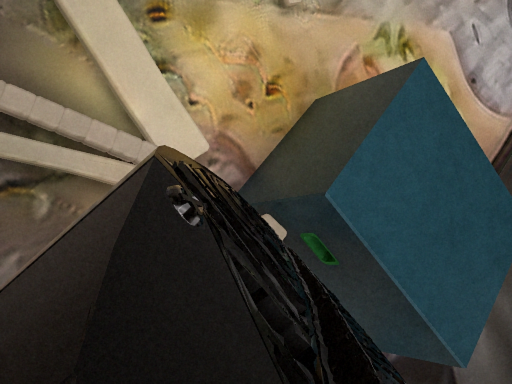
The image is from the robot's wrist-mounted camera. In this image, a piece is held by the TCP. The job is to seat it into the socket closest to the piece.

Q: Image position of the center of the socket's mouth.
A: (319, 249)
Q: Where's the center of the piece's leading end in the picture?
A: (275, 223)
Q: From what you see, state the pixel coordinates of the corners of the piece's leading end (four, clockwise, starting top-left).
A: (261, 214), (268, 211), (289, 232), (282, 234)
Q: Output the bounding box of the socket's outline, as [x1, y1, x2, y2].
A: [301, 235, 336, 261]
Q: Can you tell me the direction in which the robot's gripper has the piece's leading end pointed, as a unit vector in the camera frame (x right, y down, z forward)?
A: [0.59, -0.70, 0.41]
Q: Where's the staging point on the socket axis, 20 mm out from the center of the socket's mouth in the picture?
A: (267, 325)
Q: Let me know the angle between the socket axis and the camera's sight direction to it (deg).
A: 63°
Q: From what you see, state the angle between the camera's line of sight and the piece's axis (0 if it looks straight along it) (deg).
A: 67°
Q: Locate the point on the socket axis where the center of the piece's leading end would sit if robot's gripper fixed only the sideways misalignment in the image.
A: (316, 253)
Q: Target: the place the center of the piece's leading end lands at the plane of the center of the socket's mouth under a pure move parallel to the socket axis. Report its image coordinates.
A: (278, 219)
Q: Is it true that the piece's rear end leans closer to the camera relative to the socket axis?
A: No
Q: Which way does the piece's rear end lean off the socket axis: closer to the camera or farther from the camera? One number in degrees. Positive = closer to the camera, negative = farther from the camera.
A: -3
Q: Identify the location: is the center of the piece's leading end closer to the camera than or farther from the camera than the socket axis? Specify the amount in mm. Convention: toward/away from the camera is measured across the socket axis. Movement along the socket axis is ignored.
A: Closer, 0.1 mm
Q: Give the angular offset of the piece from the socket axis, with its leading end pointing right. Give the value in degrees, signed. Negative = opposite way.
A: 1
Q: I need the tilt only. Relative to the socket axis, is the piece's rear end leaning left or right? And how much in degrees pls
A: Left, 1°
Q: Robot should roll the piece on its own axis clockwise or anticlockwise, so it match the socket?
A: clockwise
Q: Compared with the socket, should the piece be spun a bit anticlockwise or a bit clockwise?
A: clockwise
